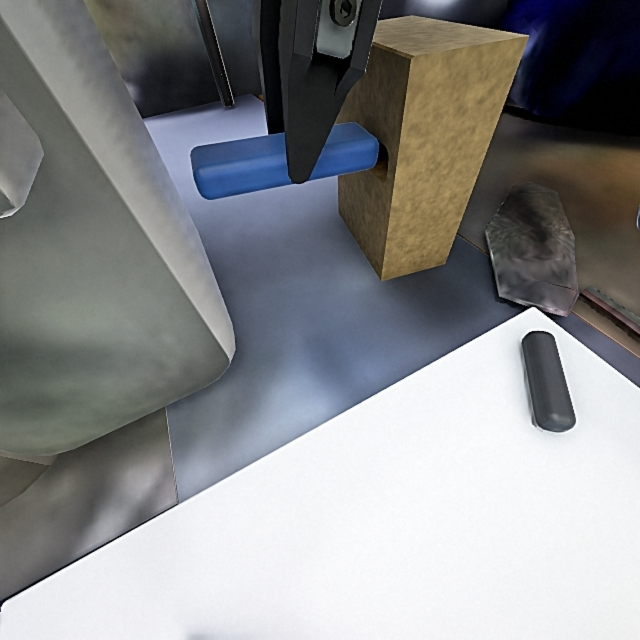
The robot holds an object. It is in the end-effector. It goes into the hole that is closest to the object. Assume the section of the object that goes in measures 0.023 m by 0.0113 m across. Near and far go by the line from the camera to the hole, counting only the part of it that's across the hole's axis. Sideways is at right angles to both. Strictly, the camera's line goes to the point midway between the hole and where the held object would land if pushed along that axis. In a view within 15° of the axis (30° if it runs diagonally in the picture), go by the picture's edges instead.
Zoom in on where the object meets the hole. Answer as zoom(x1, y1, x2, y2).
zoom(180, 20, 450, 290)
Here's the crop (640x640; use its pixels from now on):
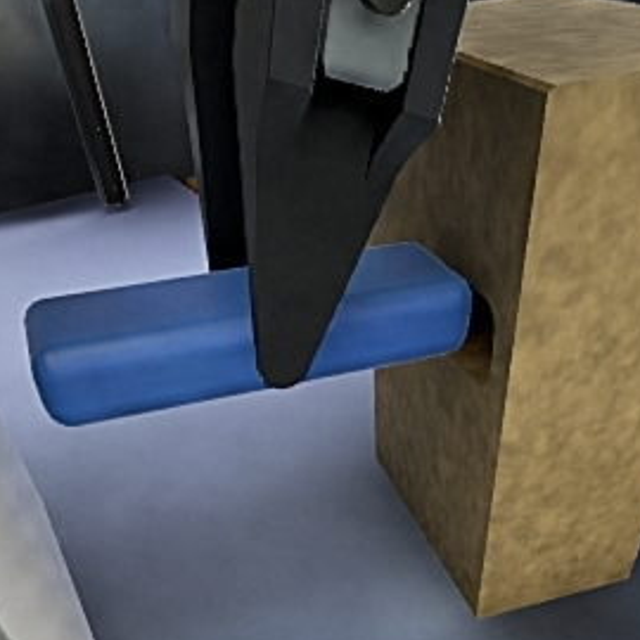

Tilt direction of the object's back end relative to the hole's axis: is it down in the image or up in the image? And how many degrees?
2 degrees up

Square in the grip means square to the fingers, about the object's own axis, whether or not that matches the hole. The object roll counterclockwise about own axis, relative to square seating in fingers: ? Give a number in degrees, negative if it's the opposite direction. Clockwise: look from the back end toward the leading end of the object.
-1

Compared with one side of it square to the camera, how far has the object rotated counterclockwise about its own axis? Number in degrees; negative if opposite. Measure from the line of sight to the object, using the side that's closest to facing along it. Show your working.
Across its leading end, its midline runs from (443, 324) to (450, 260)
Square to the camera, that would run from (448, 326) to (445, 259)
So it's rolled about 22° clockwise
Final answer: -22

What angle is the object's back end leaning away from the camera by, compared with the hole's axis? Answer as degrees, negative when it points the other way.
-5

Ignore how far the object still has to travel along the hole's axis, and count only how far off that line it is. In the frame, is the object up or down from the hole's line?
It's up from the line in the frame.

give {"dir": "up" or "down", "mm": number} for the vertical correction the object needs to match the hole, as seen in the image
{"dir": "down", "mm": 4.7}

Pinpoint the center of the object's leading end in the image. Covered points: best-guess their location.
(447, 293)

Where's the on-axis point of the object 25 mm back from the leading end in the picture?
(307, 318)

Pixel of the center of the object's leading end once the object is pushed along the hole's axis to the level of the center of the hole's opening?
(455, 291)
